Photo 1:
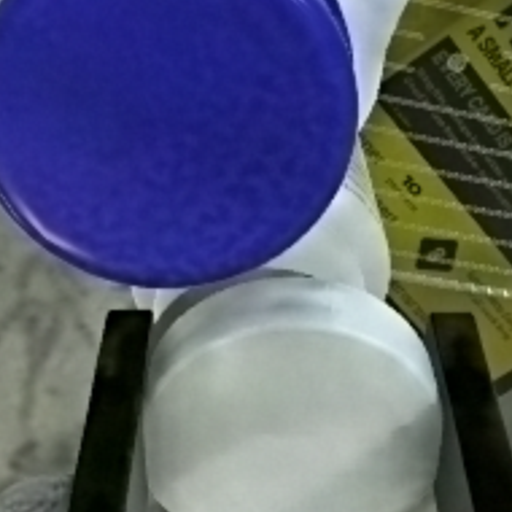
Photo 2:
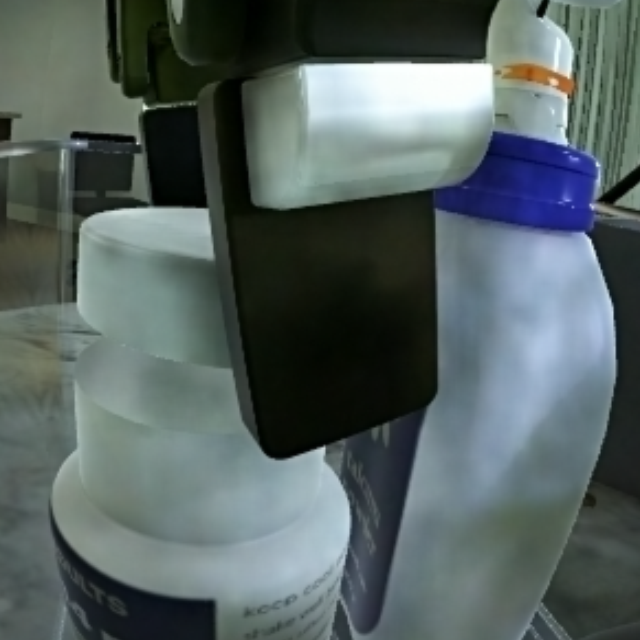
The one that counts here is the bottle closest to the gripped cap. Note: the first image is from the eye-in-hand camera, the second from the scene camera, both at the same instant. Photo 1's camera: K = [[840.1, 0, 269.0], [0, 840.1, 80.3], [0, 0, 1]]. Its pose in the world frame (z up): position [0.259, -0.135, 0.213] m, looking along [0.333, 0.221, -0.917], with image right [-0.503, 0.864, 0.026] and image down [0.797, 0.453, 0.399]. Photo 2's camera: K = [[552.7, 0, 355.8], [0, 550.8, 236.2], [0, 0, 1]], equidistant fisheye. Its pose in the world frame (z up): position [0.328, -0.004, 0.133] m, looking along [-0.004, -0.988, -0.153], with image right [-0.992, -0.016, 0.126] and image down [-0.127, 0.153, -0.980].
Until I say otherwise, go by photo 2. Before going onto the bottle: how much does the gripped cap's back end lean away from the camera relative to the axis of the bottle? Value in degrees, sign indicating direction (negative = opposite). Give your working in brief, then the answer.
Leading end at (239, 307)
10 mm back along its center line: (244, 240)
If it were straight, that would be at (244, 240)
The difference has a component of 0.2 px away from the camera
At about 1.3 px/mm, that's 0.2 / 1.3 = 0.2 mm
Its back end leans asin(0.2 / 10) = 1° that way, so its leading end points towards the camera
So: 1
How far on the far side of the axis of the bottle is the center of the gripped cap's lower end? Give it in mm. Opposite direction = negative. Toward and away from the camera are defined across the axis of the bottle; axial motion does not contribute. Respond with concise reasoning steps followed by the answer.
Photo 2: leading end at (239, 307), bottle at (204, 367)
Photo 1: leading end at (289, 394), bottle at (261, 363)
Let g be the gap along the axis, d the offset away from photo 2's camera, and s the offset to the right in photo 2
s ≈ 4.7 mm
In photo 2 it looks 9.0 mm out along the axis: 0.91 g + 0.4 d - 0.01 s = 9.0
In photo 1 it looks 4.3 mm across the axis (right is positive): -0.95 d + 0.31 s = 4.3
Solving: g = 11.3 mm, d = -3.0 mm
So: -3.0
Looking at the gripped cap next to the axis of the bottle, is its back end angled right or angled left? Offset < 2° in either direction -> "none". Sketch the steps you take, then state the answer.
Leading end at (239, 307)
10 mm back along its center line: (244, 240)
If it were straight, that would be at (244, 240)
The difference has a component of 0.0 px right
At about 7.04 px/mm, that's 0.0 / 7.04 = 0.0 mm
Its back end leans asin(0.0 / 10) = 0° that way
So: none
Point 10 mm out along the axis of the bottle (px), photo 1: (262, 406)
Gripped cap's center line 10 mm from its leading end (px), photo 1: (291, 443)
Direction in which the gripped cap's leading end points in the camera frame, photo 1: [-0.01, -0.40, 0.92]
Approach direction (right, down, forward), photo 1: [-0.03, -0.40, 0.92]
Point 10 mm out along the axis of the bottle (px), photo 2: (207, 306)
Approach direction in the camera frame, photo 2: [-0.13, 0.98, 0.15]
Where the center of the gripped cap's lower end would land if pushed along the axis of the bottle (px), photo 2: (234, 377)
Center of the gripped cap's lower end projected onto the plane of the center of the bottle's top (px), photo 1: (286, 346)
